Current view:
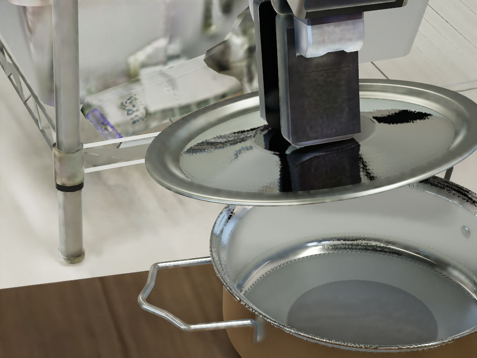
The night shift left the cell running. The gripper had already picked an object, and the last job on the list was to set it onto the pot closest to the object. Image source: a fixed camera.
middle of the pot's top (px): (369, 247)
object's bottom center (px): (315, 145)
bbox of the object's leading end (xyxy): [171, 96, 462, 202]
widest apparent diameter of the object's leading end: 293 px
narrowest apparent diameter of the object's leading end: 101 px
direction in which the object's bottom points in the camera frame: [0.13, 0.93, 0.36]
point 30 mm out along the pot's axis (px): (376, 165)
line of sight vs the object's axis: 70°
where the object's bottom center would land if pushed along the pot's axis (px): (307, 273)

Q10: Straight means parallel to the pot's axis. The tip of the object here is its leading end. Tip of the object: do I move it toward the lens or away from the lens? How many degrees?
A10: Away from the lens, 11°

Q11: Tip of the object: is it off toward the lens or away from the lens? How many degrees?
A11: Toward the lens, 11°

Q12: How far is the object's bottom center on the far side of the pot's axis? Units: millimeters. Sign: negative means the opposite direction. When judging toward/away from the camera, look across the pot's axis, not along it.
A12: -16

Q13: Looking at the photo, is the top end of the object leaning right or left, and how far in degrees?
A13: Left, 10°

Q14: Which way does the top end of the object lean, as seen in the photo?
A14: Left
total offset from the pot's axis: 25 mm
